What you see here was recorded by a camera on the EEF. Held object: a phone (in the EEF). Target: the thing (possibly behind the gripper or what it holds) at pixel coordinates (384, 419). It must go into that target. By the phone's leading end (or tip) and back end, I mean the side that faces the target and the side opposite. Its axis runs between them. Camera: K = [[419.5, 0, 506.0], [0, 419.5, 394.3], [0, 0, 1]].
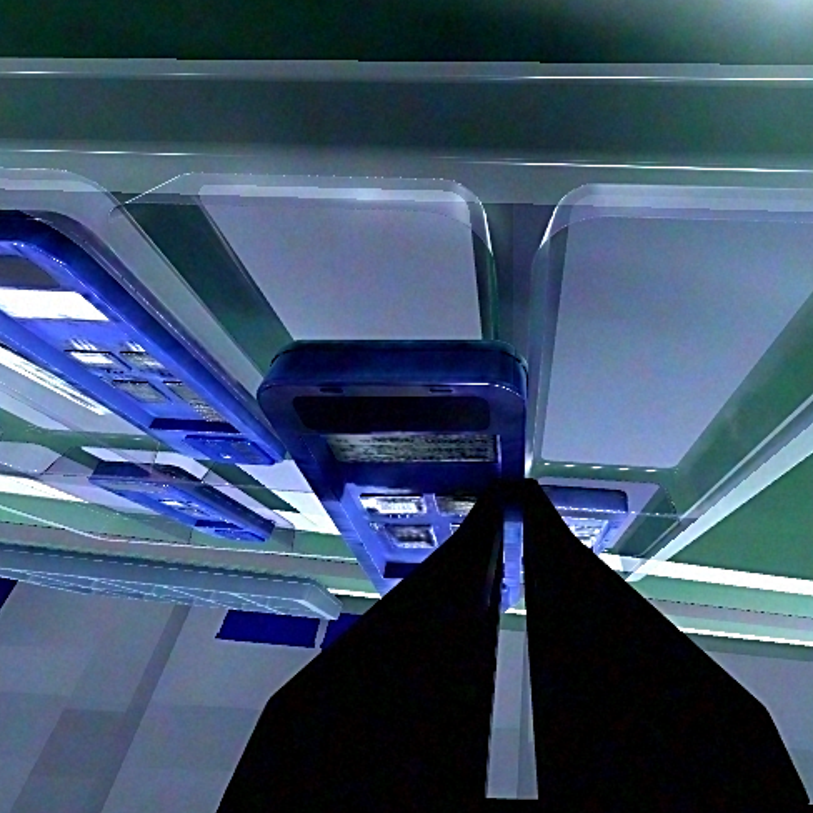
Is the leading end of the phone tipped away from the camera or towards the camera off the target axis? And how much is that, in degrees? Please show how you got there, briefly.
Leading end at (444, 496)
10 mm back along its center line: (440, 526)
If it were straight, that would be at (439, 528)
The difference has a component of 1.9 px towards the camera
At about 0.95 px/mm, that's 1.9 / 0.95 = 2.0 mm
Its back end leans asin(2.0 / 10) = 12° that way, so its leading end points away from the camera
So: 12° away

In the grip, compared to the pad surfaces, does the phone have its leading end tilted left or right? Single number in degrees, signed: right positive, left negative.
0

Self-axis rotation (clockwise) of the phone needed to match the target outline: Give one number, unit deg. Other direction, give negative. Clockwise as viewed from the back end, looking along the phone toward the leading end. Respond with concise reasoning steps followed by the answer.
Across its leading end, its midline runs from (352, 496) to (537, 497)
Matched to the target, that would run from (352, 496) to (537, 497)
So it's rolled about 0°
So: 0

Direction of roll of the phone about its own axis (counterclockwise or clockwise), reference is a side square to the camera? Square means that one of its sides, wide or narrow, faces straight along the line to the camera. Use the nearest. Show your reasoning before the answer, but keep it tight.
Across its leading end, its midline runs from (352, 496) to (537, 497)
Square to the camera, that would run from (349, 487) to (535, 505)
So it's rolled about 10° counterclockwise
So: counterclockwise

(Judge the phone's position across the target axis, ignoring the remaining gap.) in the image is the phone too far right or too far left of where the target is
too far right

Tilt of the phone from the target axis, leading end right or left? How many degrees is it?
1° left
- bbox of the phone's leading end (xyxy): [291, 335, 532, 575]
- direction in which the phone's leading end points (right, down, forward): [0.01, -0.72, 0.70]
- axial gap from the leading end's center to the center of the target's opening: 24.4 mm
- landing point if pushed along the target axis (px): (455, 429)
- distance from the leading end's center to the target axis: 24.7 mm
